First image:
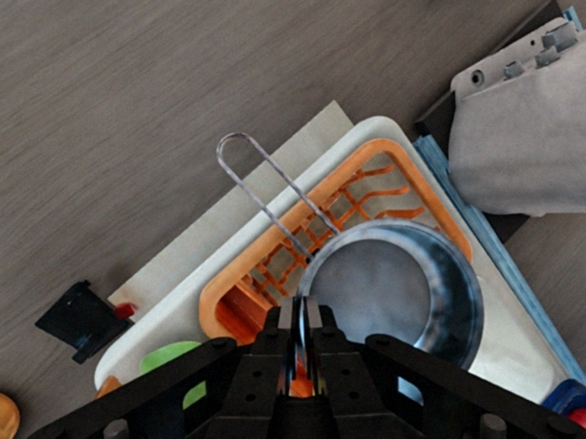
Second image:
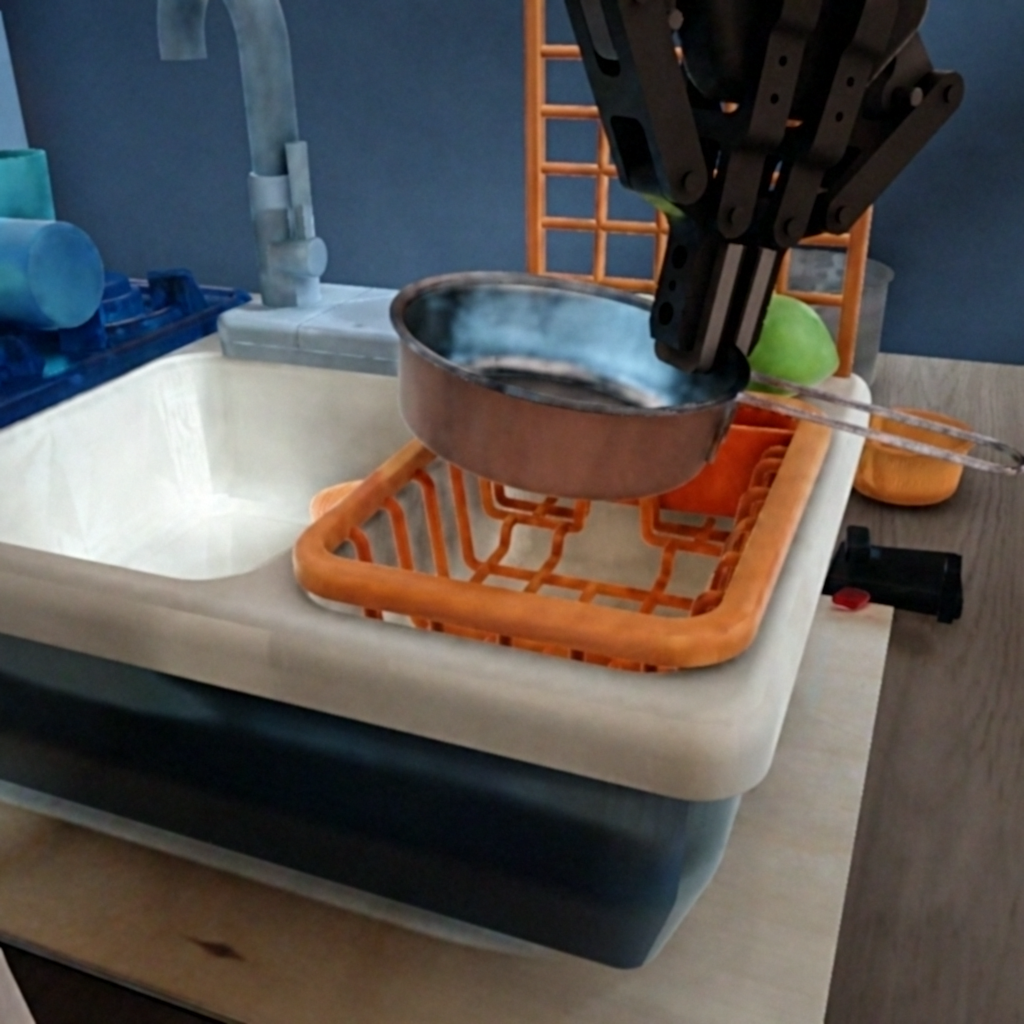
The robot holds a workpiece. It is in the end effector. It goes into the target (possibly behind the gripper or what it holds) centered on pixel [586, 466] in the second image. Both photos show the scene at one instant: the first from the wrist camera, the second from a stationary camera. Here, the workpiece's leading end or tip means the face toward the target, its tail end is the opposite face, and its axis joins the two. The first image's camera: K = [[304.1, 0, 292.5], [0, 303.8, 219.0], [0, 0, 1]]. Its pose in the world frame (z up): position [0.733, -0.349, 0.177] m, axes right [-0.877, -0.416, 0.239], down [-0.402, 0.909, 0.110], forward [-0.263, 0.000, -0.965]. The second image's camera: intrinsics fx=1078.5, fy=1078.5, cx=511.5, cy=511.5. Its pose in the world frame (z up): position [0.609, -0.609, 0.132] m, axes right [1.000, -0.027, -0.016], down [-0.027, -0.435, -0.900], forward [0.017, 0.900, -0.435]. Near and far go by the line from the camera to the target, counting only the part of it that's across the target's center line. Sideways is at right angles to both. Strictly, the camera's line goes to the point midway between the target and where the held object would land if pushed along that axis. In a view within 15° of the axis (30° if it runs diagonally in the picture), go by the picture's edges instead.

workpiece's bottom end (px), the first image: (370, 302)
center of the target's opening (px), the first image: (353, 284)
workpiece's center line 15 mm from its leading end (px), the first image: (380, 309)
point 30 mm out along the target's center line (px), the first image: (378, 302)
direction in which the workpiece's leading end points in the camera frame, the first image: [-0.11, 0.02, 0.99]
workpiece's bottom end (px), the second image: (551, 430)
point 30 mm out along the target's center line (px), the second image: (588, 365)
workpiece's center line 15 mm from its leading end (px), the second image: (561, 381)
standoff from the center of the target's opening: 9.7 mm
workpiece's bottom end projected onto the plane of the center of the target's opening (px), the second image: (551, 461)
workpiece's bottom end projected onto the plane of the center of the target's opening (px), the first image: (363, 296)

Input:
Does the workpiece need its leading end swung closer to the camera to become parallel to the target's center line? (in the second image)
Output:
yes

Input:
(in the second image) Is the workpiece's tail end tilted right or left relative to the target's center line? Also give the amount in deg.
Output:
10 deg right

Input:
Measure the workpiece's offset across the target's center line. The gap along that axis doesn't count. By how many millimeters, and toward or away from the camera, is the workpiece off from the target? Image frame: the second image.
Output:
3.7 mm away from the camera.

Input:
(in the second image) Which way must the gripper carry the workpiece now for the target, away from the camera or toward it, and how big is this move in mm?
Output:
Toward the camera, 3.7 mm.

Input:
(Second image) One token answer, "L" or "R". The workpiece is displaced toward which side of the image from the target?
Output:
L

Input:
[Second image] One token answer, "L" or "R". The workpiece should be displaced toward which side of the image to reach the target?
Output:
R

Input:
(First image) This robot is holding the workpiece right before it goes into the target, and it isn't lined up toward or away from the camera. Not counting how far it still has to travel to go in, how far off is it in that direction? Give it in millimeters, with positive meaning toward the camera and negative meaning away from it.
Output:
-10.4 mm

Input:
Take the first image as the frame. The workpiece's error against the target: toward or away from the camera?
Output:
Away
